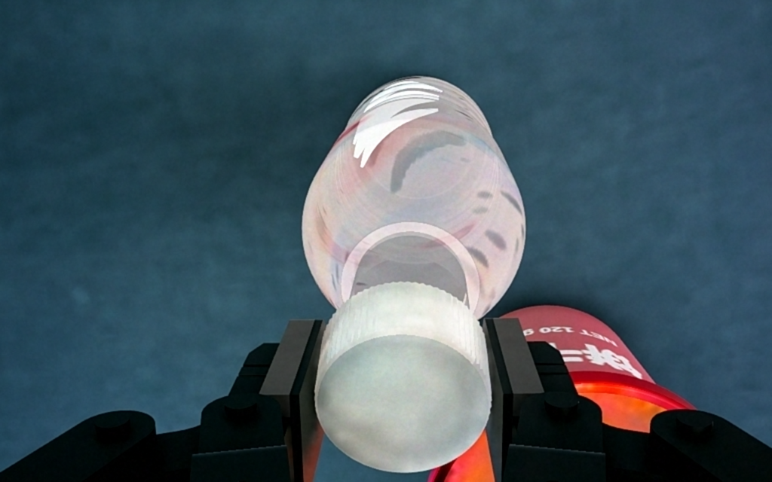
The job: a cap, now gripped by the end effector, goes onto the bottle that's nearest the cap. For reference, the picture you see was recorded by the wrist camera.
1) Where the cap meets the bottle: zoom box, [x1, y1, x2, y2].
[230, 100, 570, 440]
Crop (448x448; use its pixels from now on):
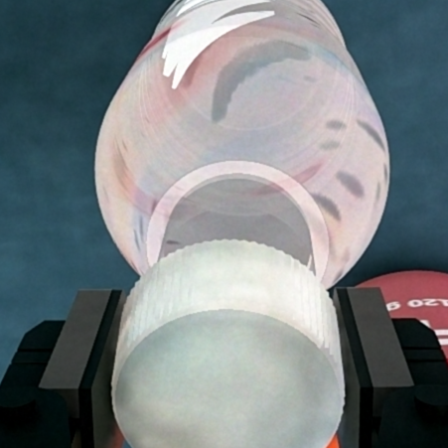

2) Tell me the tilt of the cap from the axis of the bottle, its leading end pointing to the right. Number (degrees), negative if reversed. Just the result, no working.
-1

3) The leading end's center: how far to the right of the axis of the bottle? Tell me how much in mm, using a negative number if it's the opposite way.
0

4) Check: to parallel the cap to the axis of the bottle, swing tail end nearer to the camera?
yes

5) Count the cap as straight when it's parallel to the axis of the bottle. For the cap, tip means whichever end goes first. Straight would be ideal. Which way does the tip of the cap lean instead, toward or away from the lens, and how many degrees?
Toward the lens, 11°

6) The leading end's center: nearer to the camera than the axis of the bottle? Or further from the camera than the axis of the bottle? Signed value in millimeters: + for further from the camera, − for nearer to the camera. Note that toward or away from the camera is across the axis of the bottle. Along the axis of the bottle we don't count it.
3

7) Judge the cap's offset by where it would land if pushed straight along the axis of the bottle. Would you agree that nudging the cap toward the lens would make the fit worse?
No
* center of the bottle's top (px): [237, 250]
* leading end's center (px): [229, 332]
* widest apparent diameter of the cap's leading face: 218 px
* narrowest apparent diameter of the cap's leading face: 181 px
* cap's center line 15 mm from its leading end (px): [227, 393]
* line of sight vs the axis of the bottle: 19°
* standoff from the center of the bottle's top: 29 mm
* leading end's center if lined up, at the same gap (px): [233, 313]
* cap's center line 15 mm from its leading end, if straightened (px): [226, 375]
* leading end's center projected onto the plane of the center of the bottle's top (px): [233, 267]
